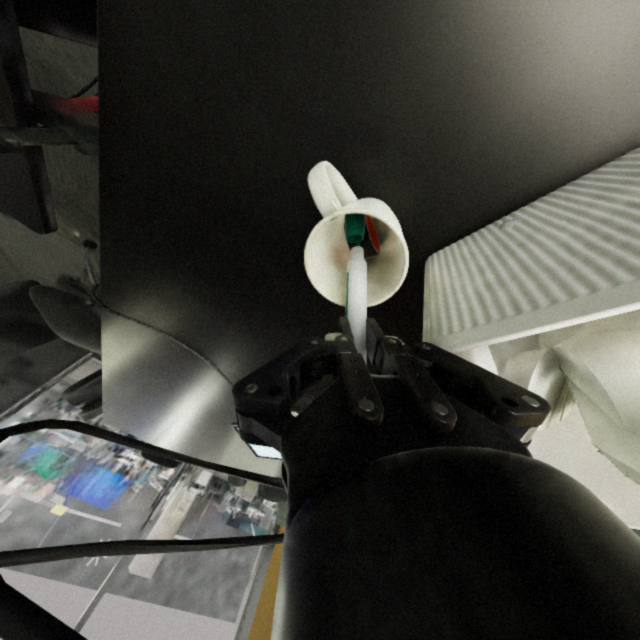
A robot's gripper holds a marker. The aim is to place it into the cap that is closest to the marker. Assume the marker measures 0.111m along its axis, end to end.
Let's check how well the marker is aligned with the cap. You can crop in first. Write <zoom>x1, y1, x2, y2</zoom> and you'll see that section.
<zoom>300, 190, 400, 290</zoom>
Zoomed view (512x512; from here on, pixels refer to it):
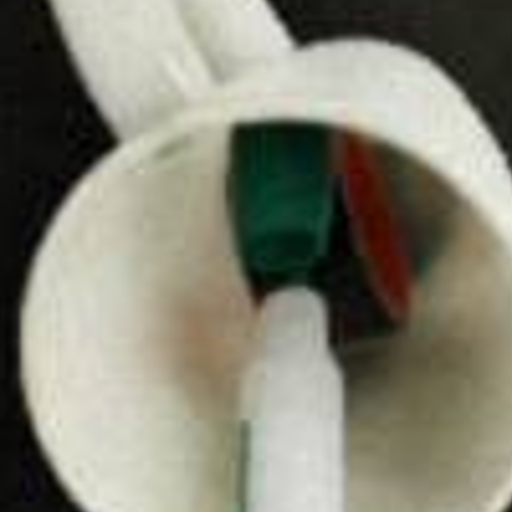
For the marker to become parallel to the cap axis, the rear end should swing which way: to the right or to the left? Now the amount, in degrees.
1° left
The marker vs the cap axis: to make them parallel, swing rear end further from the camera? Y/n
Yes
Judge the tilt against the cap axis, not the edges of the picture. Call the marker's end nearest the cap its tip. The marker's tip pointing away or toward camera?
away
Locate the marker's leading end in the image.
[293, 269]
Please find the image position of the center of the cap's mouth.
[280, 248]
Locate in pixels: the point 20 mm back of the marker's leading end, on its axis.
[291, 370]
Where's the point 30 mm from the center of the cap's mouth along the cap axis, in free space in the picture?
[274, 410]
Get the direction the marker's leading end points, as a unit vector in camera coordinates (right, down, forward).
[0.06, -0.97, 0.22]
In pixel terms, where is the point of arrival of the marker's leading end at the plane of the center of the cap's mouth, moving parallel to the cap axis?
[294, 253]
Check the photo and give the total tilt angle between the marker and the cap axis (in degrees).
6
